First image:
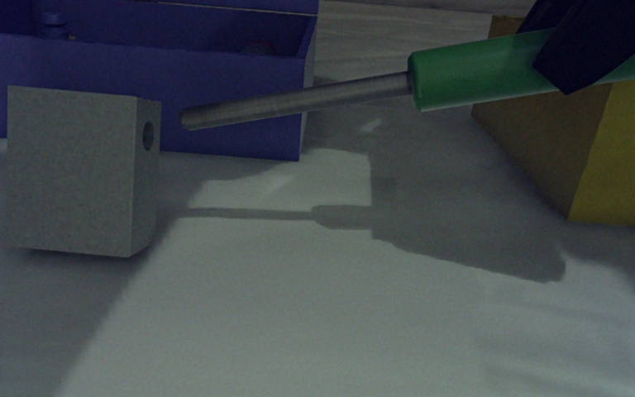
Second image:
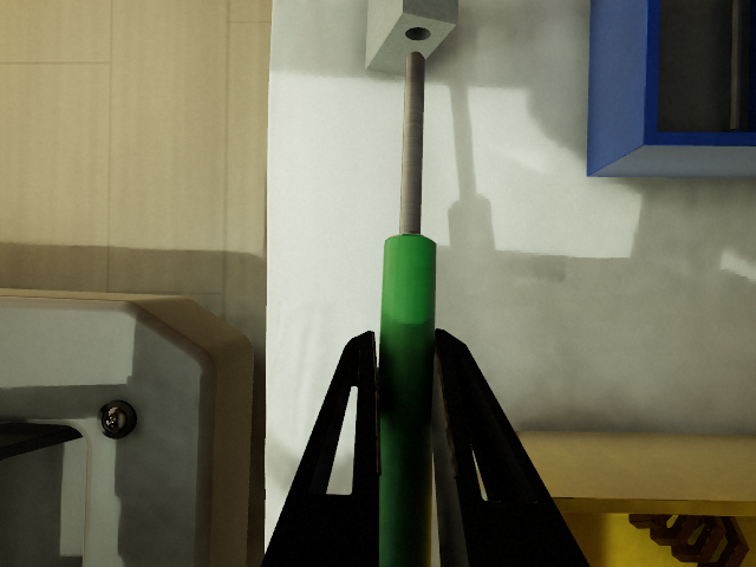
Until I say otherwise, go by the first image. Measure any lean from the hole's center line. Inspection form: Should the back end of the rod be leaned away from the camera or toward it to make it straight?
The back end should be leaned 4° away from the camera.

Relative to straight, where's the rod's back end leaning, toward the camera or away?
It's leaning toward the camera.

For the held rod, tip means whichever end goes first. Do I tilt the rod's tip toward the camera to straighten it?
Yes.

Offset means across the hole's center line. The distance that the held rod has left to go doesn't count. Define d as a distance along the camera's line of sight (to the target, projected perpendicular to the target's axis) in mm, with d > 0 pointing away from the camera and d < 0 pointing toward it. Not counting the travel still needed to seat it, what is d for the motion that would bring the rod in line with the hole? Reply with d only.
2.4

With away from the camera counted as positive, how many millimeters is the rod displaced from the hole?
-2.4 mm

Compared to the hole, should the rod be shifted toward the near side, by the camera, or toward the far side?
Toward the far side, 2.4 mm.

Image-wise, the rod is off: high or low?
High

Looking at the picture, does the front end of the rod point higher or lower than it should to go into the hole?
lower

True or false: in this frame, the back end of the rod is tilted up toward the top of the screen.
True

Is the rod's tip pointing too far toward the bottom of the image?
Yes
